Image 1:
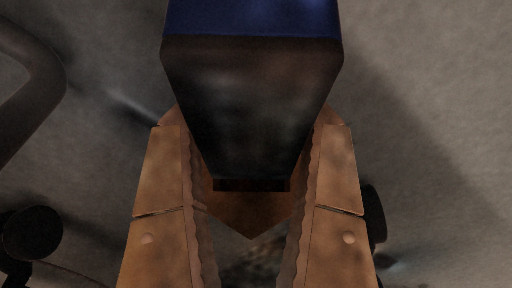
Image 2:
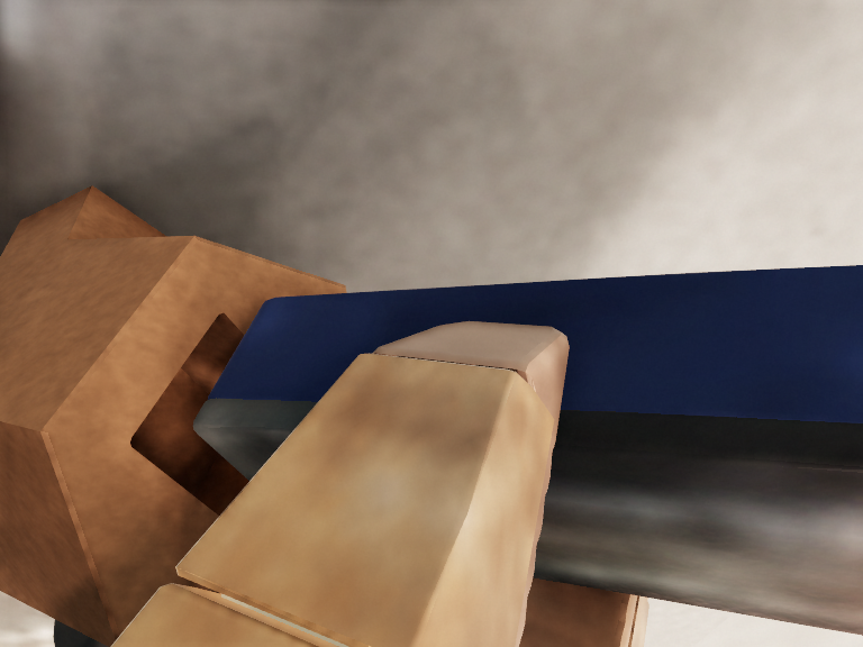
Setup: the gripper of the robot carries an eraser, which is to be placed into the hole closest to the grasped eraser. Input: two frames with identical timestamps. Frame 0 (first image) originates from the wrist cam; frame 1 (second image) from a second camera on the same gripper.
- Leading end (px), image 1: [251, 156]
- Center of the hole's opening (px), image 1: [251, 167]
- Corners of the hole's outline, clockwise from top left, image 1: [214, 143], [289, 144], [290, 192], [212, 191]
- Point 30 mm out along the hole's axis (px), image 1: [251, 156]
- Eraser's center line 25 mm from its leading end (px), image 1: [251, 142]
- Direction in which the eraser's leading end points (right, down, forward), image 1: [-0.02, 0.38, 0.92]
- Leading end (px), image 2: [288, 426]
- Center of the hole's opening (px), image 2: [251, 442]
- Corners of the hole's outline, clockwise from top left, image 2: [221, 310], [342, 442], [277, 562], [127, 443]
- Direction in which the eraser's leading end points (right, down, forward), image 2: [-0.86, 0.02, 0.51]
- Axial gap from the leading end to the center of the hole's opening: 8.2 mm
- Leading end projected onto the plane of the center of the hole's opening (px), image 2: [262, 421]
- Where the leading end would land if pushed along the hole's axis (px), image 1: [251, 159]
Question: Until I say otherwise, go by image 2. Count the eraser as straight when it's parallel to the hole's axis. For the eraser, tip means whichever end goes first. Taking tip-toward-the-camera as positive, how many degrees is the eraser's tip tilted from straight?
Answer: 3 degrees
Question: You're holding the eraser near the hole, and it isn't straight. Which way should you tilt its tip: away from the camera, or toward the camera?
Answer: away
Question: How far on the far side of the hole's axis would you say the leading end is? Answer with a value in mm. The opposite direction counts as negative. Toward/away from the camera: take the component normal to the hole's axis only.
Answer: 1.9
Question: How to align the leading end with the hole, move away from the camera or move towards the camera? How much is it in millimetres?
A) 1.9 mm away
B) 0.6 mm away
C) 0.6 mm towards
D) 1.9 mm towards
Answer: D
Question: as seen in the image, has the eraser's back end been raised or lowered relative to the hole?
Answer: it's been raised.
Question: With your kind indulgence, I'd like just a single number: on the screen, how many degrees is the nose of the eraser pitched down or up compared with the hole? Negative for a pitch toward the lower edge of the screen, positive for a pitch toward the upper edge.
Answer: -5°
